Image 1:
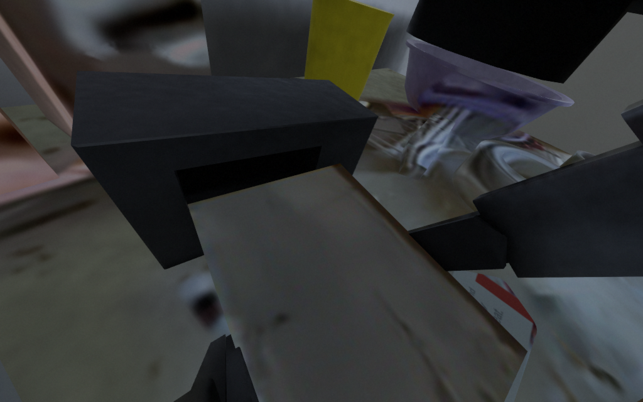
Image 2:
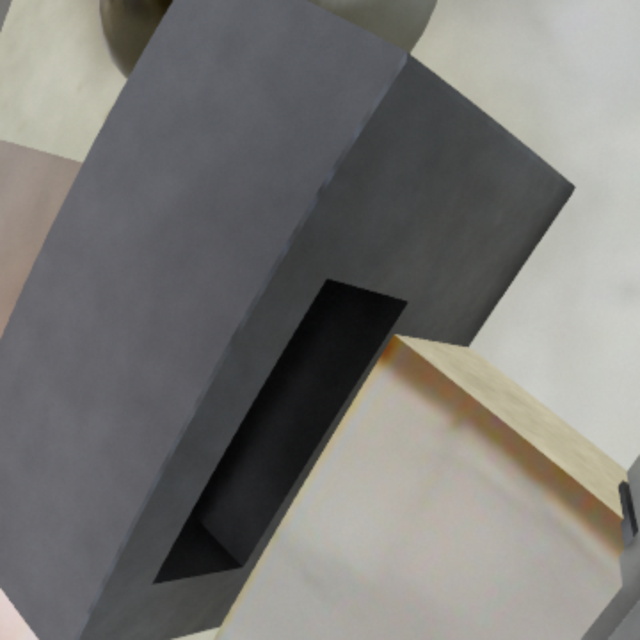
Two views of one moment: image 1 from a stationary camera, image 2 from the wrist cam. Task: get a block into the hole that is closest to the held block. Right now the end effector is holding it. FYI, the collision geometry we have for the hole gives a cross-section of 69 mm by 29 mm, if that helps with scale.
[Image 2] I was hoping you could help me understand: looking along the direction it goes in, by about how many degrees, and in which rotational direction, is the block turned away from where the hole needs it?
2° counterclockwise
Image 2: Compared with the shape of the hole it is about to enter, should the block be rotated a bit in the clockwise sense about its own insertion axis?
Yes
